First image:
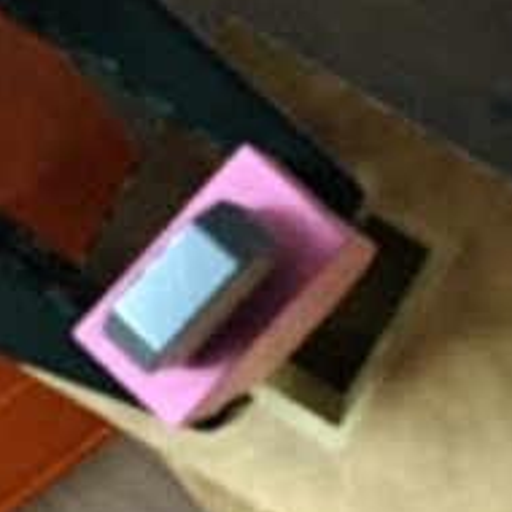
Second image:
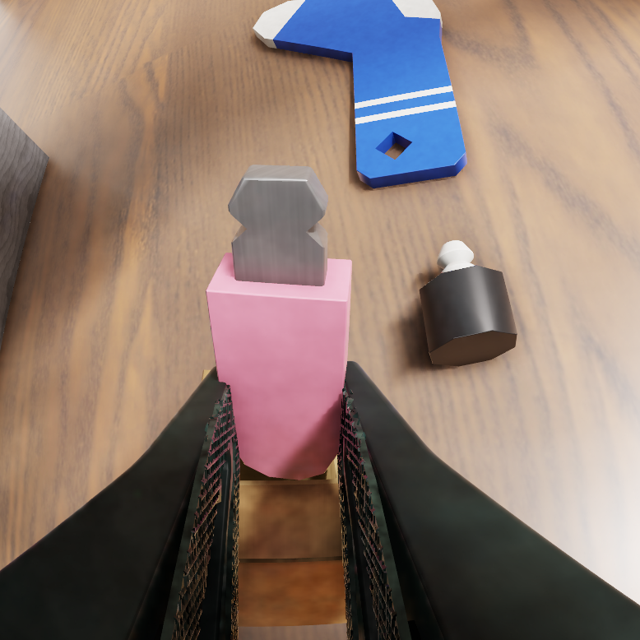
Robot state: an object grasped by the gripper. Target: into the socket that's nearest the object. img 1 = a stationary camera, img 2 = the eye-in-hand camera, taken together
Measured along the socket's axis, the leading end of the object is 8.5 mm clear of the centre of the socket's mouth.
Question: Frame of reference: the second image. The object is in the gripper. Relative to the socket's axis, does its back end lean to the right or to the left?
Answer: Left
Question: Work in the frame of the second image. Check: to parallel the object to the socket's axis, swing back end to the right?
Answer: Yes
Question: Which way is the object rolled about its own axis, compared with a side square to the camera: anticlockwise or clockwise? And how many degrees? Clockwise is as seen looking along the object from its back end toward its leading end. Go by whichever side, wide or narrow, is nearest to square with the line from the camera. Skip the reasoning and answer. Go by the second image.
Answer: 11° clockwise
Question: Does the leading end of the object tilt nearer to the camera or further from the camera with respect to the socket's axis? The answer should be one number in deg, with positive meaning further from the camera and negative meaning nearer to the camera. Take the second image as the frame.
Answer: 6
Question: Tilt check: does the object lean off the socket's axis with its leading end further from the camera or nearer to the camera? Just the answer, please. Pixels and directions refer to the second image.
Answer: Further
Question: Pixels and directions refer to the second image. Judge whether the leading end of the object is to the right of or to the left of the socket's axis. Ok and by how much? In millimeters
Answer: 0.7 mm right
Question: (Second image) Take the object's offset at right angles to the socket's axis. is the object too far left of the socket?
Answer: no
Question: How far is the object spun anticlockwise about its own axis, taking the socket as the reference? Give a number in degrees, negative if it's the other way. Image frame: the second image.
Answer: -12
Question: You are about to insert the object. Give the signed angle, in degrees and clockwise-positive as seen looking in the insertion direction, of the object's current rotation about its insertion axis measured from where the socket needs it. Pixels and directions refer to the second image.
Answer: +12°
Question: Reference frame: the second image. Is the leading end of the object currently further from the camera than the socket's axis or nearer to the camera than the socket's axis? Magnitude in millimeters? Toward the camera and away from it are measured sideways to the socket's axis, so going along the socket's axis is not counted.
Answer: 7.0 mm nearer
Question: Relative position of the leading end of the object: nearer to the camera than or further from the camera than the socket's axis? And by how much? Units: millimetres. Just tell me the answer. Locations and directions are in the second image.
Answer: 7.0 mm nearer
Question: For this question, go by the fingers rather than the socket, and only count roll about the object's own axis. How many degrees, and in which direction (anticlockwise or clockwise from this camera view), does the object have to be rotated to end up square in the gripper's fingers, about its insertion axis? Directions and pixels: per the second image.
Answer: 10°, anticlockwise
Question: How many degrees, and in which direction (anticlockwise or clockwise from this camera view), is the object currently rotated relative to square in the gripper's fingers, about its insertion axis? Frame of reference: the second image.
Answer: 10°, clockwise
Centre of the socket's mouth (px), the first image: (340, 313)
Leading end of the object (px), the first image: (275, 287)
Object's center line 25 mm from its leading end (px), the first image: (241, 287)
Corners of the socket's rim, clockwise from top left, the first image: (341, 195), (443, 255), (339, 430), (238, 370)
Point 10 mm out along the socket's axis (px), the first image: (337, 324)
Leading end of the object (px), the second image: (288, 457)
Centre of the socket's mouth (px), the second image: (285, 459)
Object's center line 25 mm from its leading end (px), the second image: (285, 365)
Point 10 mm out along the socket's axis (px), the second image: (286, 427)
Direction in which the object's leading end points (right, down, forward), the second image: [0.03, 0.89, 0.46]
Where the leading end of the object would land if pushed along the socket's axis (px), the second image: (287, 484)
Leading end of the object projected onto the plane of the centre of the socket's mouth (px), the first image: (280, 280)
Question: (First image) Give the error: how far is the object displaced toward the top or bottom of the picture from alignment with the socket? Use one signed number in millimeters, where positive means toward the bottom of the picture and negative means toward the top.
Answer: -3.4 mm
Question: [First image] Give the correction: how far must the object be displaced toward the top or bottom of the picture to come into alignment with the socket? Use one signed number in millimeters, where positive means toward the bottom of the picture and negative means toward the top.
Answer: +3.4 mm
